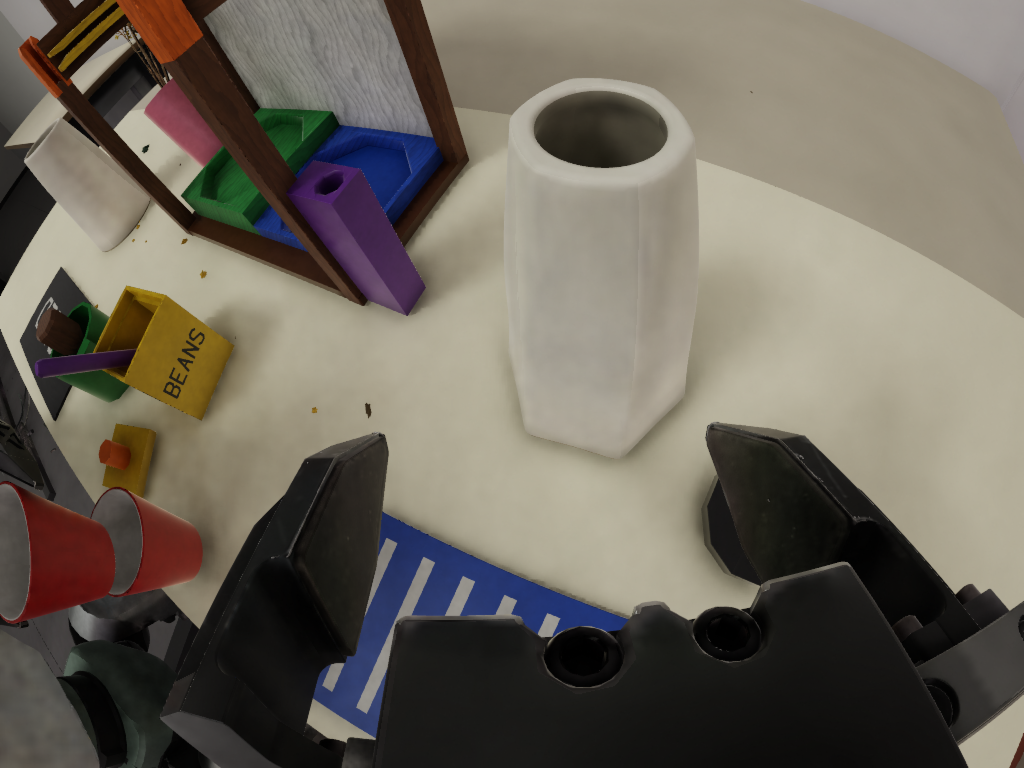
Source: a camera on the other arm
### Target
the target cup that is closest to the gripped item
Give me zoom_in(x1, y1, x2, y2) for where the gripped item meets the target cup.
zoom_in(0, 420, 260, 680)
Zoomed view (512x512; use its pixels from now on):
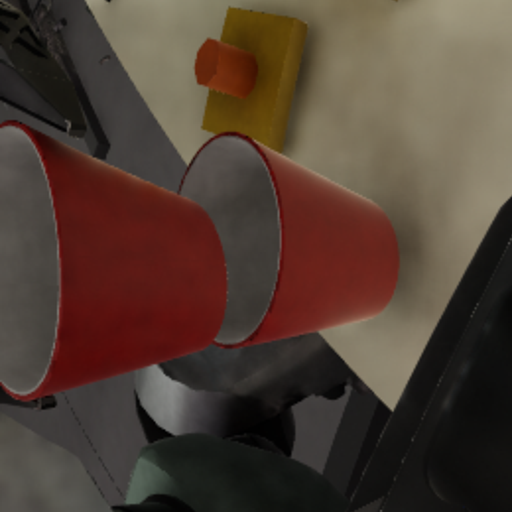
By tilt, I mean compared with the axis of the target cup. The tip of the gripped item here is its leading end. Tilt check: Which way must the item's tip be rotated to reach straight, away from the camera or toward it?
The tip must be rotated 4° toward the camera.
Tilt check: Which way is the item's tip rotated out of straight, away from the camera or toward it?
The tip is rotated 4° away from the camera.
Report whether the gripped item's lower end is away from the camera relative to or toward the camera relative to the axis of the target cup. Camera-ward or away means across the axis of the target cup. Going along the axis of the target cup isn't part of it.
toward
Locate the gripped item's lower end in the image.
(185, 274)
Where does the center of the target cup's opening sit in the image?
(222, 239)
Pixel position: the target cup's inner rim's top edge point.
(229, 137)
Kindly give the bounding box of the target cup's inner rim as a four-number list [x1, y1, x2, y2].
[174, 137, 278, 341]
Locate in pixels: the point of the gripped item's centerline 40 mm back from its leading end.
(45, 263)
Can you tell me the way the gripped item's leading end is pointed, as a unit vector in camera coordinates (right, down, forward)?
[0.07, 0.31, 0.95]
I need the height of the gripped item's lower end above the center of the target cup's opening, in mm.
16 mm
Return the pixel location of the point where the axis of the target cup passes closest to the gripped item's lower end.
(173, 230)
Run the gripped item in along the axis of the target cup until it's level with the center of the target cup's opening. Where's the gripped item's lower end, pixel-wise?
(236, 281)
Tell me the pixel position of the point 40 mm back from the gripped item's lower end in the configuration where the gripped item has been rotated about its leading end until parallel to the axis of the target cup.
(40, 250)
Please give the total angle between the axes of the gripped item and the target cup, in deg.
5°
